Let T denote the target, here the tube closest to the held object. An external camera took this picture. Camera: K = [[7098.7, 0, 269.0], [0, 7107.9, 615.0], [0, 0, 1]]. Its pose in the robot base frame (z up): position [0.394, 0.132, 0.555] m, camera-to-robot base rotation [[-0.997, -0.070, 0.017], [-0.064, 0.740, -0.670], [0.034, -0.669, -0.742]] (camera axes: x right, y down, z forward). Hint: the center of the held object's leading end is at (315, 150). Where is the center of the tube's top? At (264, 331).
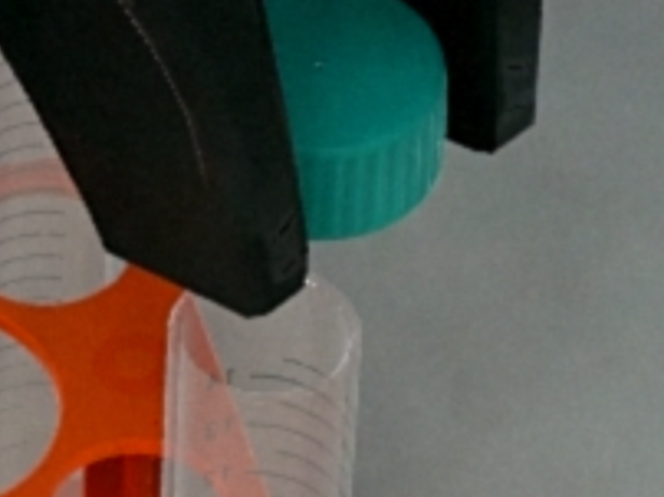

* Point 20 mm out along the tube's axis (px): (272, 165)
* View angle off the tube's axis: 44 degrees
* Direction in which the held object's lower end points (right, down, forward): [-0.03, 0.66, 0.76]
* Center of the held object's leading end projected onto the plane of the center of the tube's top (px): (306, 326)
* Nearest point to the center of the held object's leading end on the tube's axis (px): (273, 156)
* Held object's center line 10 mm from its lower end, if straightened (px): (320, 64)
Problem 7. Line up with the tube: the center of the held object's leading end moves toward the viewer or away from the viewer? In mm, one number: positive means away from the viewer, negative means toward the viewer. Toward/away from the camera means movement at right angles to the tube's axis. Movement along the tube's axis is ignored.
-0.9
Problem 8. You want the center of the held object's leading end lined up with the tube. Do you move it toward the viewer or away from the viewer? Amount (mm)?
Toward, 0.9 mm
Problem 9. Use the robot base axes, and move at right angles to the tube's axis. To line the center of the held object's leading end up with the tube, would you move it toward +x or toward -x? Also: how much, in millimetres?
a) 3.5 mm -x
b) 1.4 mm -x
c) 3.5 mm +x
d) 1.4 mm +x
c
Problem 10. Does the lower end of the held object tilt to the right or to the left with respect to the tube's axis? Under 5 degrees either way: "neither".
neither
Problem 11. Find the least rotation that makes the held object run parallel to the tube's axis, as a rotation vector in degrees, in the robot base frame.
[1, 0, 0]
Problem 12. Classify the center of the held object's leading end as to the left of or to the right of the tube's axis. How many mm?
Right, 3.5 mm
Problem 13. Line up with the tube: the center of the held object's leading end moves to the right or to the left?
Left
